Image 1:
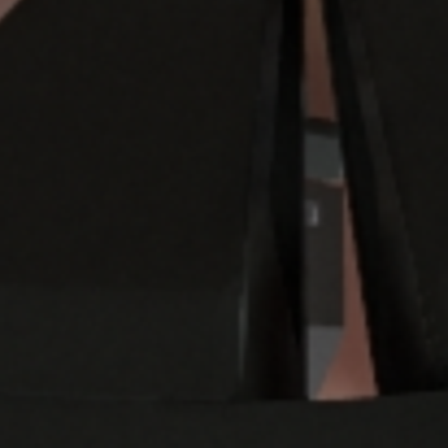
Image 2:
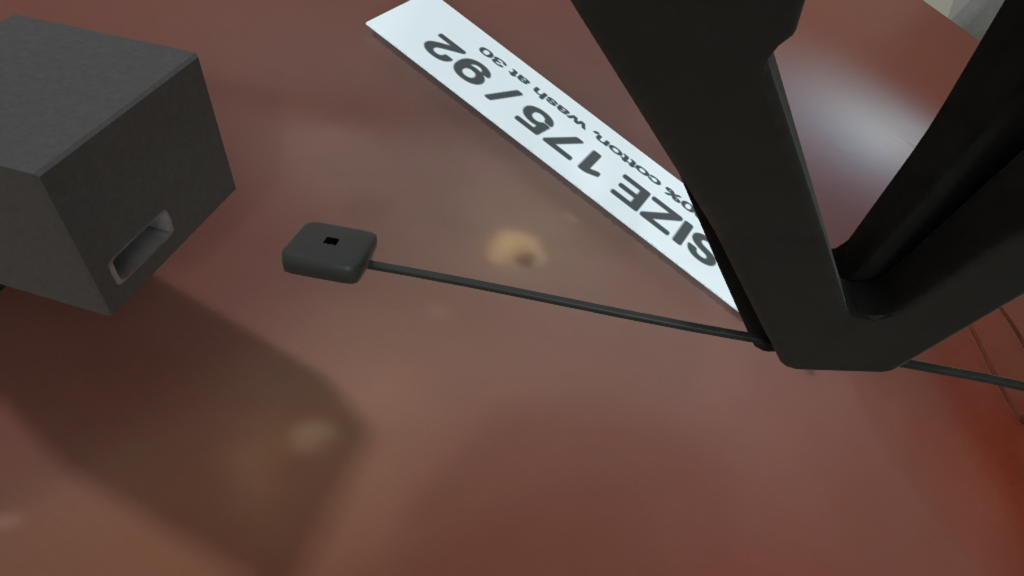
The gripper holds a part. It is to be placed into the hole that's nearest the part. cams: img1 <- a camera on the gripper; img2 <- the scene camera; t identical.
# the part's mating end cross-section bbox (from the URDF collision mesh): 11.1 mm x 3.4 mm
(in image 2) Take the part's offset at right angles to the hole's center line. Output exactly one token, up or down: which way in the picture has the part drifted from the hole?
up
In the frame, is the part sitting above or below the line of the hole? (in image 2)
Above
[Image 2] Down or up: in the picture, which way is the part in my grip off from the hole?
up
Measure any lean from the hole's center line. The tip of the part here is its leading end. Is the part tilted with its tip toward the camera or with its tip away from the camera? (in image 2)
It's tilted 7° with its tip toward the camera.
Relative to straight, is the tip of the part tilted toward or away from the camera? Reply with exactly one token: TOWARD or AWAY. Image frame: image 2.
TOWARD
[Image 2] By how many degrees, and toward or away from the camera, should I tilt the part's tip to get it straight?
7 degrees, away from the camera.
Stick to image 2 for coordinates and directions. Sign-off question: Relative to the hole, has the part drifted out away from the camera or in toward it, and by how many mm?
In toward the camera, 7.6 mm
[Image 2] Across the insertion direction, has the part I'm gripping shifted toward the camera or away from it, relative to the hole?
It has shifted toward the camera.
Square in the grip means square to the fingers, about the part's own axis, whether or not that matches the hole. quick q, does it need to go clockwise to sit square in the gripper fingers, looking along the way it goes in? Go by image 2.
no
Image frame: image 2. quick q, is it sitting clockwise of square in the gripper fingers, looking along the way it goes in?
yes
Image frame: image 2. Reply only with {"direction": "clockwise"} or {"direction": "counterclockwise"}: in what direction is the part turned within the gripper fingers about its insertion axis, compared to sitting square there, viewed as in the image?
{"direction": "clockwise"}
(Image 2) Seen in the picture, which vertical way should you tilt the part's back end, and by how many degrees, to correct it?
Down, 4°
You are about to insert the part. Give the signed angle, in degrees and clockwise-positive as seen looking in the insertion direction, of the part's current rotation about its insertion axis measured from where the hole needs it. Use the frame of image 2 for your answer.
+15°
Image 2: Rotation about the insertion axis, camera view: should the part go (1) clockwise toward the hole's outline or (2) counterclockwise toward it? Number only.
2
